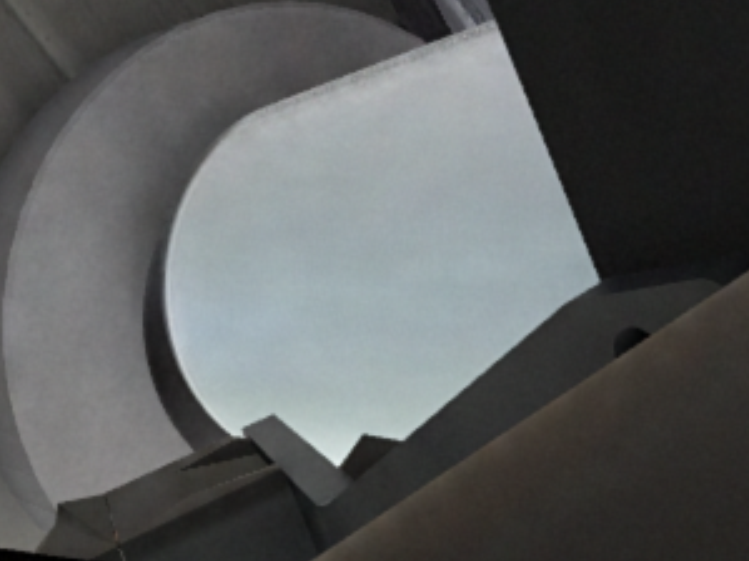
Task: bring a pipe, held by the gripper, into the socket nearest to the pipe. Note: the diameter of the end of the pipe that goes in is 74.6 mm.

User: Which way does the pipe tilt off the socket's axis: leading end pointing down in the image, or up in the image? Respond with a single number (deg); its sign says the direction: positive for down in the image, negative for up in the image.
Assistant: 5
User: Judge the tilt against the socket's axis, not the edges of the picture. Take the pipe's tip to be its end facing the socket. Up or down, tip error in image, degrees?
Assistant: Down 5°
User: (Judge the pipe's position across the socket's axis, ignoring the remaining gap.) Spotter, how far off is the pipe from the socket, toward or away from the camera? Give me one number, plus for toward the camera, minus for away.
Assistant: +1.5 mm
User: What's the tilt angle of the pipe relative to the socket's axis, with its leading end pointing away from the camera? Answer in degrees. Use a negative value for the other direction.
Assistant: 0
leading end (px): (325, 277)
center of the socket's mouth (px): (312, 308)
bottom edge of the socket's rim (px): (303, 495)
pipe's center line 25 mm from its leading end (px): (387, 267)
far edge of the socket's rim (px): (463, 313)
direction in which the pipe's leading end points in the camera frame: [-0.52, 0.20, 0.83]
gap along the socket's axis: 7.9 mm
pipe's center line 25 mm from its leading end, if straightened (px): (387, 278)
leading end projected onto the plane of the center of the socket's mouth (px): (307, 277)
